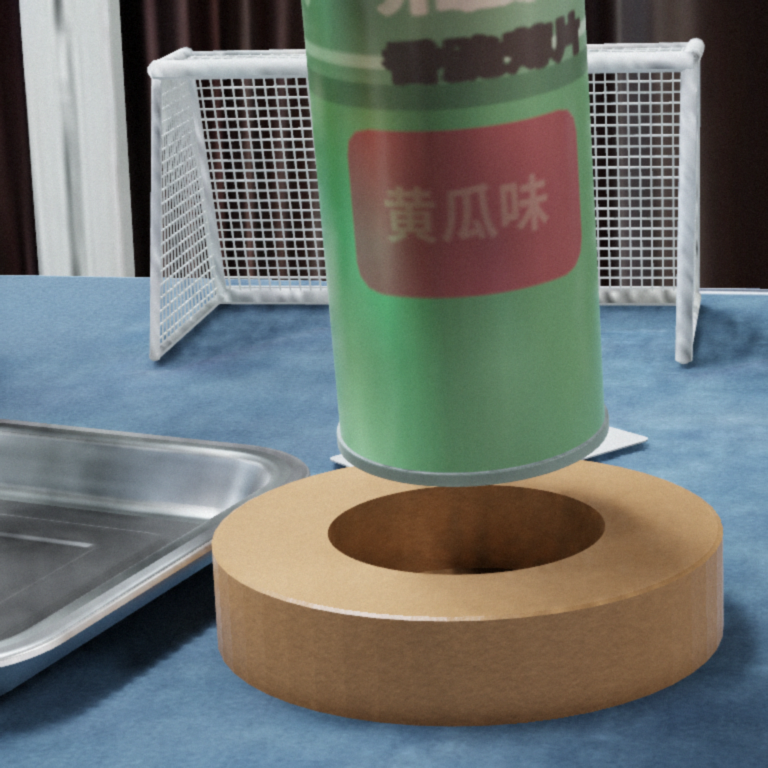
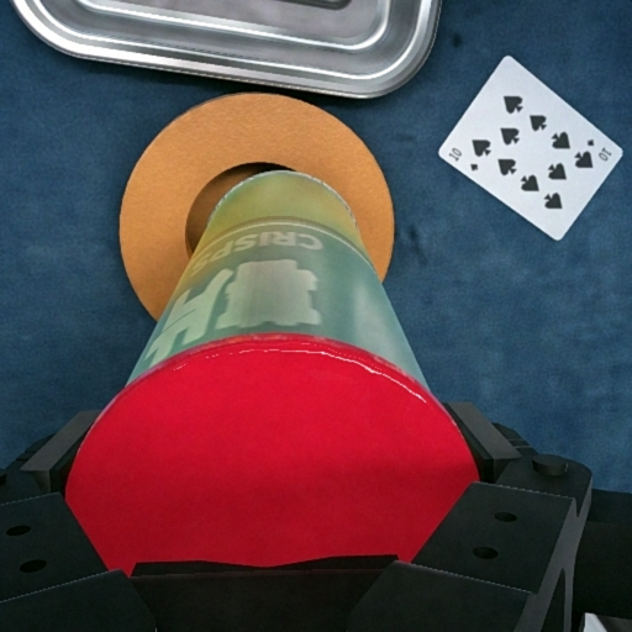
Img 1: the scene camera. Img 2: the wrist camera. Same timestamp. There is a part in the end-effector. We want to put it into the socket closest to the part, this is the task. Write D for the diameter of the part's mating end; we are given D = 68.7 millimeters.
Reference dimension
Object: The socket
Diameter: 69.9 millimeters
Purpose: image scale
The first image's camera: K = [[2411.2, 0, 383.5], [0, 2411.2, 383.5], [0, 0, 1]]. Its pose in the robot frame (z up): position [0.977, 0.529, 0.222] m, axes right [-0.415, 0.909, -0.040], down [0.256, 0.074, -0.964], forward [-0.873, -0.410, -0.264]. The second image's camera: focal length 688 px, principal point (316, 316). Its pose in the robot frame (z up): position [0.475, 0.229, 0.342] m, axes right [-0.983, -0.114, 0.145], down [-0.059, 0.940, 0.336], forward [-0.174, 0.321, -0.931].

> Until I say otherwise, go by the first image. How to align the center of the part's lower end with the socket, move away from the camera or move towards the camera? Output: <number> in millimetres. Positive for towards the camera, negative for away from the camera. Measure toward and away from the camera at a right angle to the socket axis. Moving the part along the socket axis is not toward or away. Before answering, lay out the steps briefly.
The first image: leading end at (472, 432), socket at (466, 527)
The second image: leading end at (282, 249), socket at (260, 237)
Let g be the gap along the axis, d the offset away from the first image's camera, and s the offset to the right in the first image
s ≈ 2.5 mm
In the first image it looks 23.8 mm out along the axis: 0.95 g + 0.32 d = 23.8
In the second image it looks 7.6 mm across the axis (right is positive): 1.0 d + 0.02 s = 7.6
Solving: g = 22.5 mm, d = 7.6 mm
=> 7.6
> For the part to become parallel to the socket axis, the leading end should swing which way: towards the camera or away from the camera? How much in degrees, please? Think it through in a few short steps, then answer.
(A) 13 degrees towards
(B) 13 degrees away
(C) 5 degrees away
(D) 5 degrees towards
If it were straight, the part would be seen about 73° from end-on
It's seen about 68° from end-on
Its tail end leans 73 - 68 = 5° towards the camera, so its leading end points away from the camera
=> D
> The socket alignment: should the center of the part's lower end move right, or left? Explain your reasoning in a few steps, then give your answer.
Leading end at (472, 432), socket at (466, 527)
Gap along the axis ≈ 22.6 mm
Pushed straight in, it lands at (475, 517)
Its miss has a component of 9.8 px right
Scale that way ≈ 3.94 px/mm
Offset = 9.8 / 3.94 = 2.5 mm
=> Left
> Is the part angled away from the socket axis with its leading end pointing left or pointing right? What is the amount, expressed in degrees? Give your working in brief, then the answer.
Leading end at (472, 432)
50 mm back along its center line: (459, 244)
If it were straight, that would be at (466, 239)
The difference has a component of 7.2 px left
At about 4.06 px/mm, that's 7.2 / 4.06 = 1.8 mm
Its tail end leans asin(1.8 / 50) = 2° that way, so its leading end points right
=> 2 degrees right
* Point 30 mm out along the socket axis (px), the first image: (462, 413)
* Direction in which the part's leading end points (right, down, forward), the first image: [0.08, 0.93, 0.36]
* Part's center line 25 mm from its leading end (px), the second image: (282, 264)
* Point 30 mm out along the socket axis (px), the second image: (265, 253)
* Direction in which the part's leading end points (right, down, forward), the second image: [-0.04, -0.33, 0.94]
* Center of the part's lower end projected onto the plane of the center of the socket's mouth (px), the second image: (277, 237)
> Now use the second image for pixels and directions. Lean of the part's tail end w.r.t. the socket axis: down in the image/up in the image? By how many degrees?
0 degrees
